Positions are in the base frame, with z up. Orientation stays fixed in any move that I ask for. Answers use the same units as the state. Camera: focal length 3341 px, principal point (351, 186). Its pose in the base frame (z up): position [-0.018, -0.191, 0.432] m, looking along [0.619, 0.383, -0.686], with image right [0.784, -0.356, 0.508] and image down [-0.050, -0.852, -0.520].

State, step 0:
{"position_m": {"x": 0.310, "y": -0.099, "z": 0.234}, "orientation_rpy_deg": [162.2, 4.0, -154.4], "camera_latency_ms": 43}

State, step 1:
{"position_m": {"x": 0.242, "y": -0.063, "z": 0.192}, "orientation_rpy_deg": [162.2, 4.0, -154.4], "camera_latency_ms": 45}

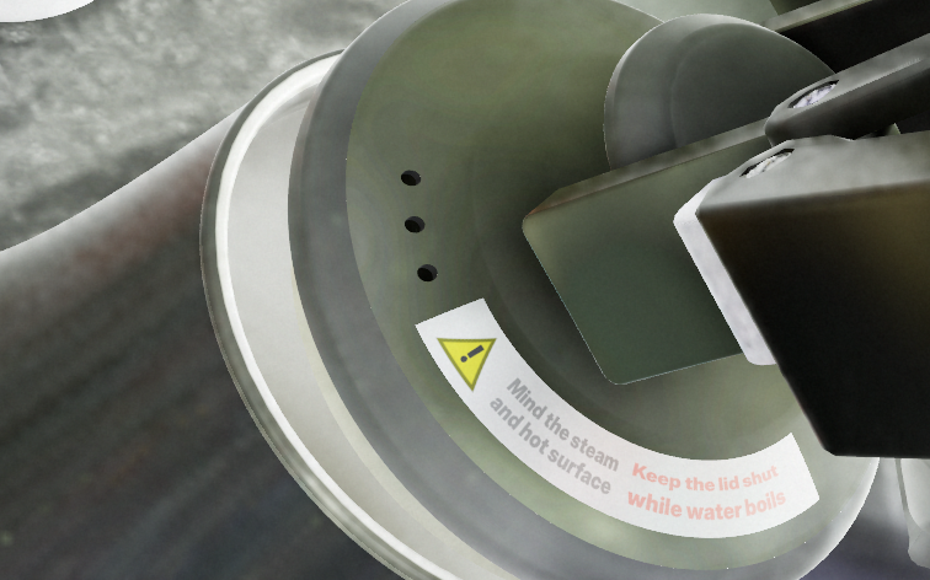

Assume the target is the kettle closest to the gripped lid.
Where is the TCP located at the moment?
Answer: {"x": 0.242, "y": -0.063, "z": 0.192}

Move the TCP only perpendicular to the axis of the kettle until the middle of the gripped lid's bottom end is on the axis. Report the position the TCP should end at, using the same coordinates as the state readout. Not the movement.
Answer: {"x": 0.241, "y": -0.059, "z": 0.192}
